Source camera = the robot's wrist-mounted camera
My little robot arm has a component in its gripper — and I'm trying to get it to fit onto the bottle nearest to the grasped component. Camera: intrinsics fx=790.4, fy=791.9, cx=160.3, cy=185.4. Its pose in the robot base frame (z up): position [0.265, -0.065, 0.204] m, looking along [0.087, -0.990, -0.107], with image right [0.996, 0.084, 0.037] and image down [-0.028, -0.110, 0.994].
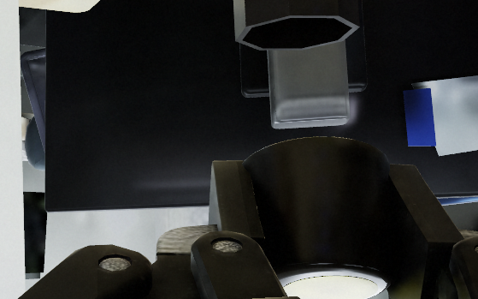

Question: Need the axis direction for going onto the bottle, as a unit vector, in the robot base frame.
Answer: [0.00, 0.00, -1.00]

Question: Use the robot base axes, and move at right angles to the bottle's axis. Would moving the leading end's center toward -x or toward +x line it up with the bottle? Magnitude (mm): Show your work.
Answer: Move to the right ≈ -1.8 mm, along [0.96, 0.27, 0.00]
Move away from the viewer ≈ -4.0 mm, along [0.27, -0.96, 0.00]
x: -1.8 × 0.96 + -4.0 × 0.27 = -2.8 mm
=> -x, 2.8 mm

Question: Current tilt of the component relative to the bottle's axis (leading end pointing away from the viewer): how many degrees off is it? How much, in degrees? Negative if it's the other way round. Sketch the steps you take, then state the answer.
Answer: If it were straight, the component would be seen about 83° from end-on
It's seen about 65° from end-on
Its back end leans 83 - 65 = 18° toward the viewer, so its leading end points away from the viewer
=> +18

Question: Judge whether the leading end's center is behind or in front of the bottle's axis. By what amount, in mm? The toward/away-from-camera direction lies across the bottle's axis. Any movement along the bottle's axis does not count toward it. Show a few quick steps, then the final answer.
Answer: Leading end at (312, 170), bottle at (296, 34)
Gap along the axis ≈ 29.2 mm
Pushed straight on, it lands at (305, 38)
Its miss has a component of 5.2 px away from the viewer
Scale that way ≈ 1.3 px/mm
Offset = 5.2 / 1.3 = 4.0 mm
=> behind, 4.0 mm

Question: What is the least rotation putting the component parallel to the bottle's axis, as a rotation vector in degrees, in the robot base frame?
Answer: [18, 5, 0]

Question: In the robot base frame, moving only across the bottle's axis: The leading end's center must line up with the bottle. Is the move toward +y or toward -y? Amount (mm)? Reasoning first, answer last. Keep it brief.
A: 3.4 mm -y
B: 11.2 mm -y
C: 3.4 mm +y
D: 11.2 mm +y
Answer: Move to the right ≈ -1.8 mm, along [0.96, 0.27, 0.00]
Move away from the viewer ≈ -4.0 mm, along [0.27, -0.96, 0.00]
y: -1.8 × 0.27 + -4.0 × -0.96 = 3.4 mm
=> C

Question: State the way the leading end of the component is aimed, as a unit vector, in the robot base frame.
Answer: [0.08, -0.31, -0.95]

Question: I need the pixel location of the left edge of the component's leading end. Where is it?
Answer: (238, 175)

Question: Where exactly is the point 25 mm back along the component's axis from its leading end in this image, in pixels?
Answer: (320, 282)

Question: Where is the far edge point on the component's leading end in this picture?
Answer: (314, 200)

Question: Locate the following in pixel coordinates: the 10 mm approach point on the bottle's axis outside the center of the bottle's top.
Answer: (299, 79)

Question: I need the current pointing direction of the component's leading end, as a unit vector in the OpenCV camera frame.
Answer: [0.02, -0.91, 0.42]

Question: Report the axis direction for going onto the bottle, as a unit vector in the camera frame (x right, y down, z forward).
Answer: [-0.04, -0.99, 0.11]
